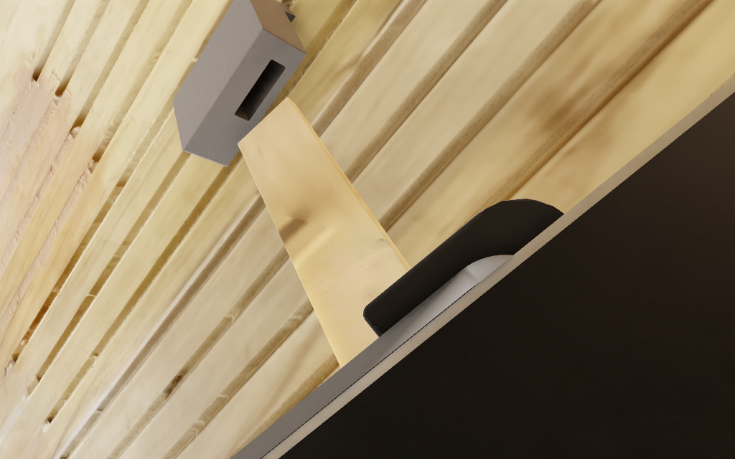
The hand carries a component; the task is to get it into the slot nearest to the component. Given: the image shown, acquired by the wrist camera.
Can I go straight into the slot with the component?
No. Swing the component's back end 5° left and 7° away from the camera, pivoting on its leading end. Roll it 15° counterclockwise, as seen from its back end. Move the component 3 mm right. Then slide it straight in.

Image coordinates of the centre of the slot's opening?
x=259, y=91

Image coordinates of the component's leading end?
x=266, y=123

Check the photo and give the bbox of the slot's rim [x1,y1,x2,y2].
[233, 59, 286, 121]

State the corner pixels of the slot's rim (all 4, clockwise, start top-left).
x=271, y=59, x=286, y=67, x=248, y=121, x=233, y=114

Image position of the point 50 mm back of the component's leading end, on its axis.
x=301, y=184

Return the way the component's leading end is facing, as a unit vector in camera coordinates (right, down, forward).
[-0.38, -0.58, 0.72]

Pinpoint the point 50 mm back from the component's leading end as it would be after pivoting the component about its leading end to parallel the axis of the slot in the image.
x=295, y=200

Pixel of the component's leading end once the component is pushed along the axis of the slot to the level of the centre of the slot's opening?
x=254, y=94
